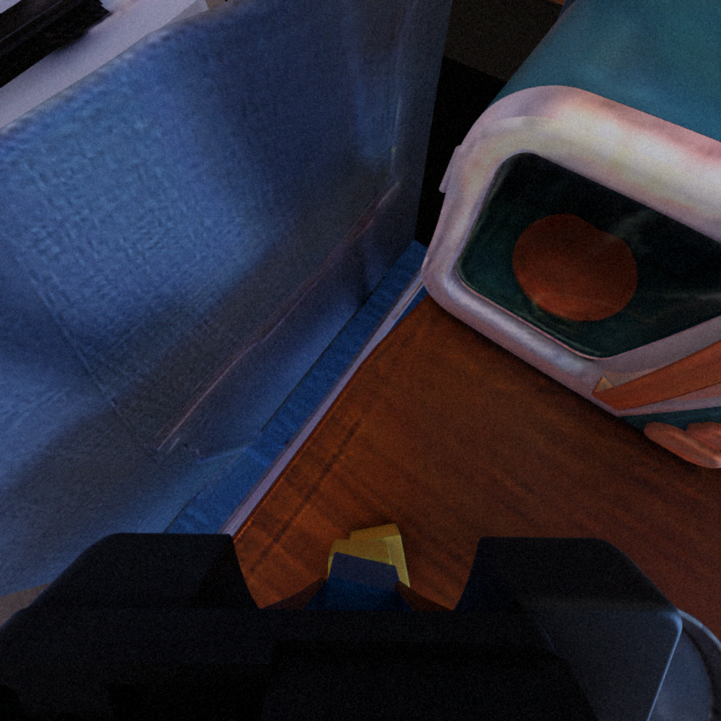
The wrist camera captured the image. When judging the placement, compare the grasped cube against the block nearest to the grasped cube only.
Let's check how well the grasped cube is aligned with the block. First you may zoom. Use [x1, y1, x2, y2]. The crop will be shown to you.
[270, 560, 410, 700]
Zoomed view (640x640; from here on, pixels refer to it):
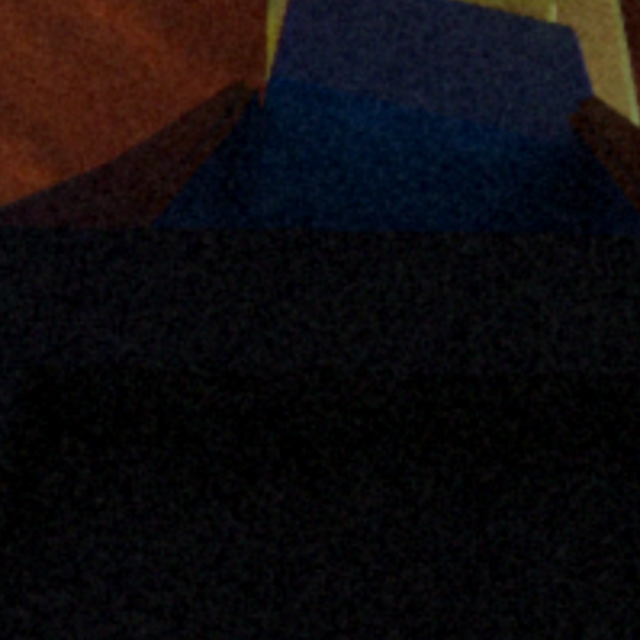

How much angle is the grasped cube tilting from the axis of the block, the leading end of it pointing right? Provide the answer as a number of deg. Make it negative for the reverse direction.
-1

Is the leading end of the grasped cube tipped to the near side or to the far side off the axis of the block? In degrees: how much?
1° to the near side

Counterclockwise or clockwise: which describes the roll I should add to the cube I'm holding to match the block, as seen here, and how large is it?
Counterclockwise, 11°.

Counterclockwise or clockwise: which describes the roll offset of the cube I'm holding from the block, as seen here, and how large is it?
Clockwise, 11°.

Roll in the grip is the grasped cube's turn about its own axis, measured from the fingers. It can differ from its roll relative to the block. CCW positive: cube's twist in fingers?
-11°

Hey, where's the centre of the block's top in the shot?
[410, 164]

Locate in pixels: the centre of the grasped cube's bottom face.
[407, 159]

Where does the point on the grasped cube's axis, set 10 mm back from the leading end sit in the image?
[406, 210]

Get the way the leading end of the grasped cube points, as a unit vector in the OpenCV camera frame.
[0.00, 0.25, 0.97]

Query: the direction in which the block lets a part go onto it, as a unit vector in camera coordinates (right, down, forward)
[0.01, 0.27, 0.96]

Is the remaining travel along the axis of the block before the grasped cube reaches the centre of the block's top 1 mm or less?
Yes

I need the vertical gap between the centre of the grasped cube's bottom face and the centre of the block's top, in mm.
0.6

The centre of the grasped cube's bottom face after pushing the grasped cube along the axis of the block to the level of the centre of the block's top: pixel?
[407, 157]

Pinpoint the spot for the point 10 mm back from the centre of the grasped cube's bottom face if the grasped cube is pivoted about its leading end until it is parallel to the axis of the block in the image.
[405, 208]
